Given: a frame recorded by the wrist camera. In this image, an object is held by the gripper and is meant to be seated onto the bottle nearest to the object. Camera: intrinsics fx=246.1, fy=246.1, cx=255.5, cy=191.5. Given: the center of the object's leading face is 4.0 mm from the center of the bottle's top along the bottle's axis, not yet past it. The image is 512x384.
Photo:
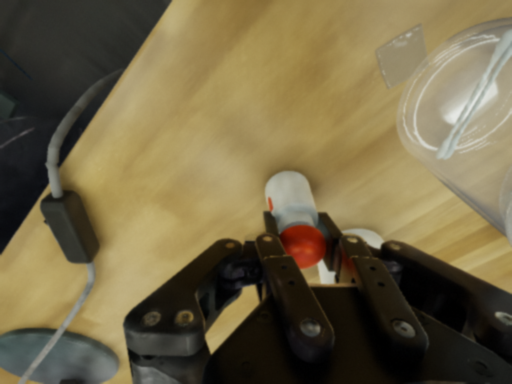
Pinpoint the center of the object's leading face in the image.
[299, 243]

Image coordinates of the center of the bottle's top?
[297, 234]

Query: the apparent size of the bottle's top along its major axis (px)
36

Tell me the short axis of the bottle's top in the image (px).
26

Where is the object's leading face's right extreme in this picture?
[324, 238]

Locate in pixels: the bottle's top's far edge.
[301, 247]

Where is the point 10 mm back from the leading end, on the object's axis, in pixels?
[302, 255]

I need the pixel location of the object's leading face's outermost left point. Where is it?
[275, 248]

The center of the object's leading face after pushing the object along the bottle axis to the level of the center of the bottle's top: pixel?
[298, 238]

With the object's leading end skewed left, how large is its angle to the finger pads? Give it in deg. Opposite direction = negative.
0

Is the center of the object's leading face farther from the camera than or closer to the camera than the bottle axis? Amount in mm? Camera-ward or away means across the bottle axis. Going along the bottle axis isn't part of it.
3.2 mm farther

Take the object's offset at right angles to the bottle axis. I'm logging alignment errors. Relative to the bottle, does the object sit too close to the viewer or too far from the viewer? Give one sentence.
It sits too far from the viewer.
